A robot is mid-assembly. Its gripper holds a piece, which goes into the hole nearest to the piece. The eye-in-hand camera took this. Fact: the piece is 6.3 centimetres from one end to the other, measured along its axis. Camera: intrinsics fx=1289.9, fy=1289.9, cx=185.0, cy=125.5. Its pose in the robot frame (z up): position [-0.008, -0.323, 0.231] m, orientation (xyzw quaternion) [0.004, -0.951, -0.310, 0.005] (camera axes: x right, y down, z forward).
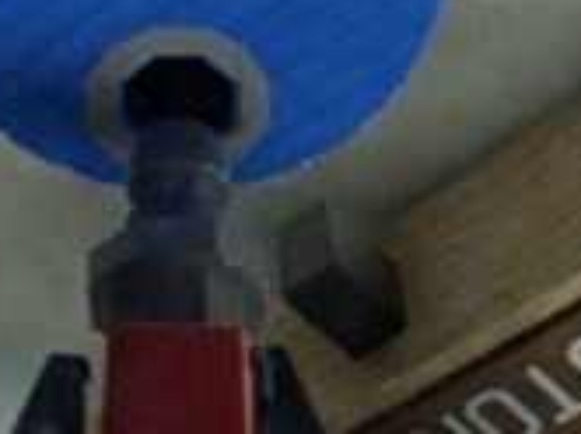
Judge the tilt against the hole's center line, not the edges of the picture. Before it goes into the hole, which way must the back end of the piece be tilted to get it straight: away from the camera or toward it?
The back end must be tilted 10° toward the camera.

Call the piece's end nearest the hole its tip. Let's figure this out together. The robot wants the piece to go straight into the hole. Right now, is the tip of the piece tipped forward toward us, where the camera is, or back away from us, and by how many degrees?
Forward toward us, 10 degrees.
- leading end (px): (179, 144)

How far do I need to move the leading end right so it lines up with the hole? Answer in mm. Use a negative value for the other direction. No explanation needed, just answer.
-0.1
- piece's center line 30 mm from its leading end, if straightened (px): (180, 324)
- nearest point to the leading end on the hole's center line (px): (177, 119)
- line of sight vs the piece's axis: 47°

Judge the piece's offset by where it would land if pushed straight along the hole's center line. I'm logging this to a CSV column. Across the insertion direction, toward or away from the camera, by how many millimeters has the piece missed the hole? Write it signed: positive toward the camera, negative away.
-3.6

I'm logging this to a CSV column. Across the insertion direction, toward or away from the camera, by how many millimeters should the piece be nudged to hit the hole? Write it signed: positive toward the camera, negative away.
3.6
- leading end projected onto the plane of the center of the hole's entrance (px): (179, 130)

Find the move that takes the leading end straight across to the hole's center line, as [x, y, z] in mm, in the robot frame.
[0.2, -3.6, 0.0]

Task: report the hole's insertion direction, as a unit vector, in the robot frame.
[0.00, 0.00, -1.00]

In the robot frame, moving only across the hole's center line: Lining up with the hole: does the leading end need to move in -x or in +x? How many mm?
+x, 0.2 mm
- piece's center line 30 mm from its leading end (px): (177, 357)
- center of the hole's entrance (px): (177, 105)
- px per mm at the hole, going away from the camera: 6.9
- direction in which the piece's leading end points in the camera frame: [0.00, -0.72, 0.69]
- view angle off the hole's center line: 35°

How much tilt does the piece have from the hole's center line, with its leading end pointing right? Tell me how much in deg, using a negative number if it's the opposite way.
+1
